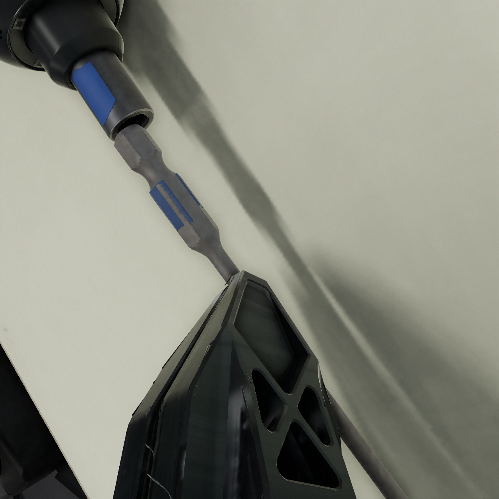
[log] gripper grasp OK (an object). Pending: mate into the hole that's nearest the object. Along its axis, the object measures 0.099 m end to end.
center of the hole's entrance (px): (133, 126)
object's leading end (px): (126, 132)
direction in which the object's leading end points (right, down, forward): [-0.60, -0.80, 0.02]
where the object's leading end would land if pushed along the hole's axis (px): (123, 128)
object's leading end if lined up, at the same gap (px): (136, 130)
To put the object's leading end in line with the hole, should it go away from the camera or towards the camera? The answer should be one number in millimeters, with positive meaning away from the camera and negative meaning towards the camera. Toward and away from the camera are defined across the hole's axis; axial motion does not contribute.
1.6
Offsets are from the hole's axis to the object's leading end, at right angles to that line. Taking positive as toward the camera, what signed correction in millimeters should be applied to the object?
-1.6 mm
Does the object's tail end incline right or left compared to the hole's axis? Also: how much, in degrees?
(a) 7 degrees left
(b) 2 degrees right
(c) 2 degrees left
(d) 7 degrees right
b
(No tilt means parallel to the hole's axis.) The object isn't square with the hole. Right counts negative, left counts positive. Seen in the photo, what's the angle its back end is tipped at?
-2°
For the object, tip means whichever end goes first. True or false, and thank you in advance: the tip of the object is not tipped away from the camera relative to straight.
True
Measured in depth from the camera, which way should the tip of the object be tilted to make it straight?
Away from the camera
